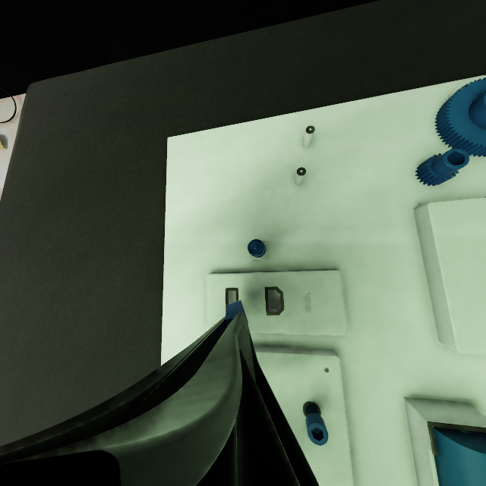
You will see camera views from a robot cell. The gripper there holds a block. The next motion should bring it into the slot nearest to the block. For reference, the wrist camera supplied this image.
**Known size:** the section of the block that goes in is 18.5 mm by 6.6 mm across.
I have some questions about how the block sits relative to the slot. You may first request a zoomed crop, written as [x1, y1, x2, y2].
[190, 260, 290, 360]
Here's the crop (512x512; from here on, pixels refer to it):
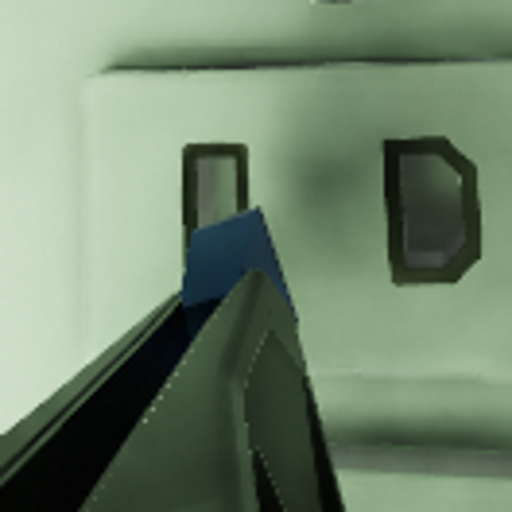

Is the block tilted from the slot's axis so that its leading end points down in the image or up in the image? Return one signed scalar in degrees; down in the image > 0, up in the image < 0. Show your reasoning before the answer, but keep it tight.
Leading end at (260, 269)
10 mm back along its center line: (246, 292)
If it were straight, that would be at (246, 287)
The difference has a component of 4.6 px down in the image
At about 7.17 px/mm, that's 4.6 / 7.17 = 0.6 mm
Its back end leans asin(0.6 / 10) = 3° that way, so its leading end points up in the image
So: -3

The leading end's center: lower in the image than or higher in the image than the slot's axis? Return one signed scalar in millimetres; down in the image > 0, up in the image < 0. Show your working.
Leading end at (260, 269), slot at (216, 214)
Gap along the axis ≈ 11.8 mm
Pushed straight in, it lands at (273, 250)
Its miss has a component of 33.3 px down in the image
Scale that way ≈ 6.02 px/mm
Offset = 33.3 / 6.02 = 5.5 mm
So: 5.5

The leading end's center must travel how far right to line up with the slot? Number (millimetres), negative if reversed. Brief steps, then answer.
Leading end at (260, 269), slot at (216, 214)
Gap along the axis ≈ 11.8 mm
Pushed straight in, it lands at (273, 250)
Its miss has a component of 57.8 px right
Scale that way ≈ 5.65 px/mm
Offset = 57.8 / 5.65 = 10.2 mm
So: -10.2

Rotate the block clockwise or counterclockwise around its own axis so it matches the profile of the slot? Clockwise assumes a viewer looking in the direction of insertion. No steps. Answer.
Clockwise

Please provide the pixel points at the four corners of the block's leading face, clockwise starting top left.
(222, 217), (260, 205), (299, 321), (260, 333)

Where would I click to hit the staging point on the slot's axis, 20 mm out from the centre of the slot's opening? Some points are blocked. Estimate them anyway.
(183, 242)

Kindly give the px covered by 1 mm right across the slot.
5.6
